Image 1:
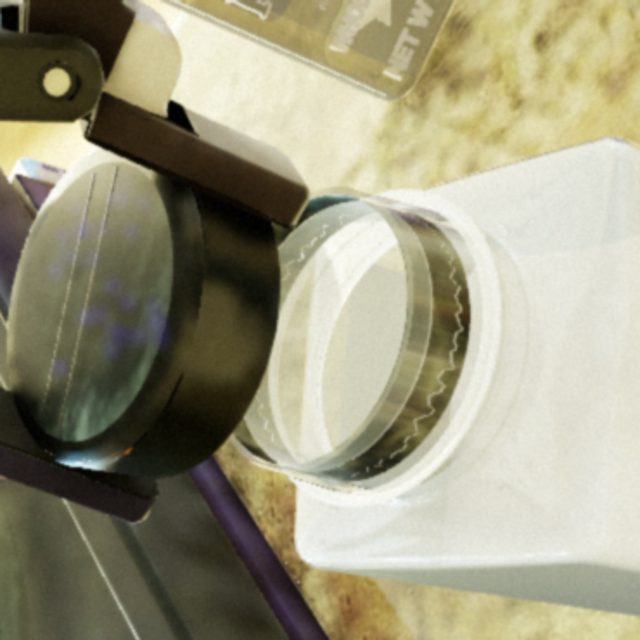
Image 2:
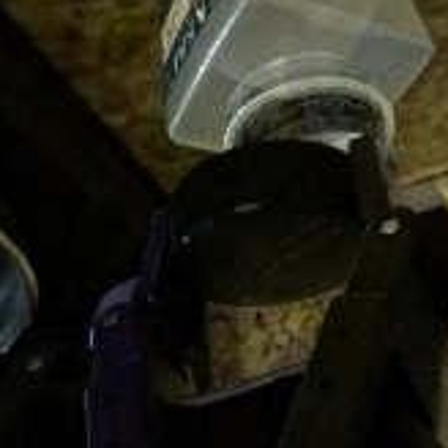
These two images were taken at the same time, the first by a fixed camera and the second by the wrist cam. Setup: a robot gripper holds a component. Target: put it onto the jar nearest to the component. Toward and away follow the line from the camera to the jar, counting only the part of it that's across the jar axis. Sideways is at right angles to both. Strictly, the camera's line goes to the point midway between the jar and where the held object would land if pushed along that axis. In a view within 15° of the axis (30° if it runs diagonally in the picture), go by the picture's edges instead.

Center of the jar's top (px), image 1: [304, 331]
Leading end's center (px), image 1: [177, 324]
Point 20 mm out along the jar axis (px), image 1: [216, 306]
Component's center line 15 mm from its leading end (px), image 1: [109, 308]
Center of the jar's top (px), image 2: [320, 180]
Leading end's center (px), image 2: [270, 199]
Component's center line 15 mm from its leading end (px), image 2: [277, 247]
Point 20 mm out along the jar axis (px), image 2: [334, 236]
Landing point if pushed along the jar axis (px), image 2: [264, 166]
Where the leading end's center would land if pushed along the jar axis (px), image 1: [226, 338]
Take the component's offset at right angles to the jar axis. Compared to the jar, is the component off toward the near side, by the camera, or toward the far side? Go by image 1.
Toward the far side, 20 mm.
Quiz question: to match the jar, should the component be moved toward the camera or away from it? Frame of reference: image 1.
Toward it
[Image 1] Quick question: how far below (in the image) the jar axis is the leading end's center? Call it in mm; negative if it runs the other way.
5
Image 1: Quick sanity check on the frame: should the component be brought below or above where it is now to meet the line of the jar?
Above
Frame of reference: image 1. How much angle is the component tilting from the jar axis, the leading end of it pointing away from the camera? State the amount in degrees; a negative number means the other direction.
-0.9
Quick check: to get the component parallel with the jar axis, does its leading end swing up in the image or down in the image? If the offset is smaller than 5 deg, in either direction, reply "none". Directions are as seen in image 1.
none
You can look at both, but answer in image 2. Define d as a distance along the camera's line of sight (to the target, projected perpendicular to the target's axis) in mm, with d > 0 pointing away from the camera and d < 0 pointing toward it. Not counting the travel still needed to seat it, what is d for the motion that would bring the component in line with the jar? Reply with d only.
13
